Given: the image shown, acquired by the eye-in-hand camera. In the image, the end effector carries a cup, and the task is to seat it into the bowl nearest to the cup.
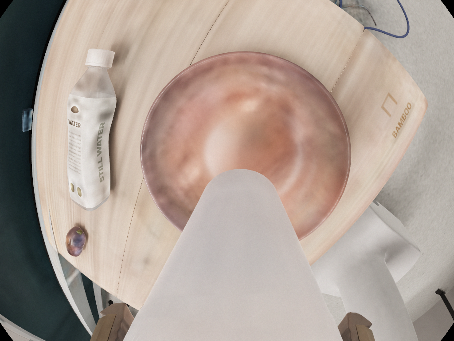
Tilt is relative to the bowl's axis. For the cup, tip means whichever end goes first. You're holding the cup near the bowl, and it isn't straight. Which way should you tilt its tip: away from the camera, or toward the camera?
away

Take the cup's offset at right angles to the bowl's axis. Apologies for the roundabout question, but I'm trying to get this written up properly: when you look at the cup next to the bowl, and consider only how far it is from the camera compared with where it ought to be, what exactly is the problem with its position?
It's too far from the camera

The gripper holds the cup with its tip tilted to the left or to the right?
The tip is tilted to the left.

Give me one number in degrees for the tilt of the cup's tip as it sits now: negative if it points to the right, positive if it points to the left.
+5°
